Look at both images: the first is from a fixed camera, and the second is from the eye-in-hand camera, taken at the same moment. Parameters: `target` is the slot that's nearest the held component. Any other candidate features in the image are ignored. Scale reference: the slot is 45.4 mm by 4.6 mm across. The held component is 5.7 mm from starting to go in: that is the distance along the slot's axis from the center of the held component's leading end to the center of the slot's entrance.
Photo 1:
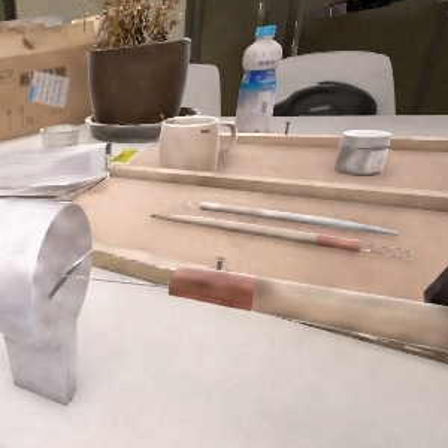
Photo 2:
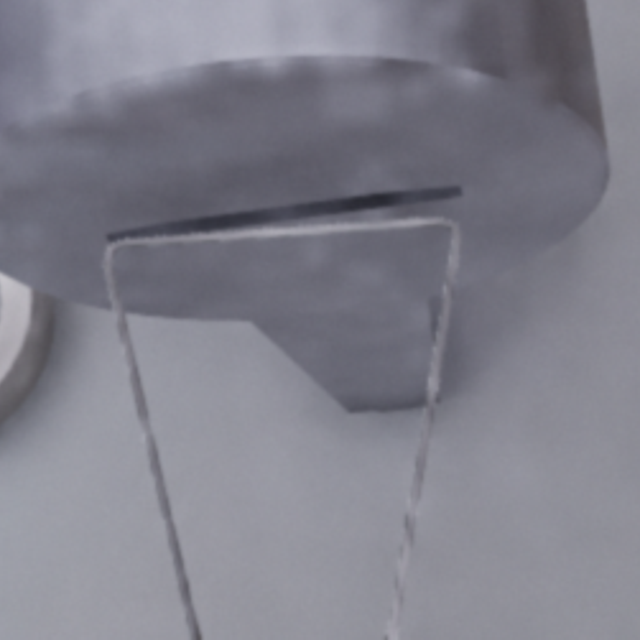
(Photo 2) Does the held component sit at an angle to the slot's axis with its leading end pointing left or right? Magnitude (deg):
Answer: right, 1°

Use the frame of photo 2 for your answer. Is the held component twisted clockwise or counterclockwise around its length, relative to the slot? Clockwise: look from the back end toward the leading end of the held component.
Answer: clockwise

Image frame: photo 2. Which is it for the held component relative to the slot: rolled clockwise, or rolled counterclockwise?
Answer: clockwise

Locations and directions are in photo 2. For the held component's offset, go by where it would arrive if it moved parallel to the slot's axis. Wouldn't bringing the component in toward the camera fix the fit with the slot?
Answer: No

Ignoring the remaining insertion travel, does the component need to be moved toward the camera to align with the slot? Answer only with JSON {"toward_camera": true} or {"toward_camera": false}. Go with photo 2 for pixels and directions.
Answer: {"toward_camera": false}

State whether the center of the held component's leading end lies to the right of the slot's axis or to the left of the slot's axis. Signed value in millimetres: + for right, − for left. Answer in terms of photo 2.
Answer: 0
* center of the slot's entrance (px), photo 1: (66,276)
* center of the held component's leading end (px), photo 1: (76,261)
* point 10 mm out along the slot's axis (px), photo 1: (83,279)
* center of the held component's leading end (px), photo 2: (281,227)
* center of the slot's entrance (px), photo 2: (281,214)
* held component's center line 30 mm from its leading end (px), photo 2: (292,477)
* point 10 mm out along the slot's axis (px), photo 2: (286,289)
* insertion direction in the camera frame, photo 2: [-0.06, -0.91, 0.40]
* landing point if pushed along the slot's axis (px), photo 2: (278,182)
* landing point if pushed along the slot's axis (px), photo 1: (67,259)

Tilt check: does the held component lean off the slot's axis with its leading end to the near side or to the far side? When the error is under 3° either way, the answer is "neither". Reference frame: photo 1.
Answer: neither

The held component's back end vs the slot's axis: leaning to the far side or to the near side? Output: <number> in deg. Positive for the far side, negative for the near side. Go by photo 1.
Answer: -1
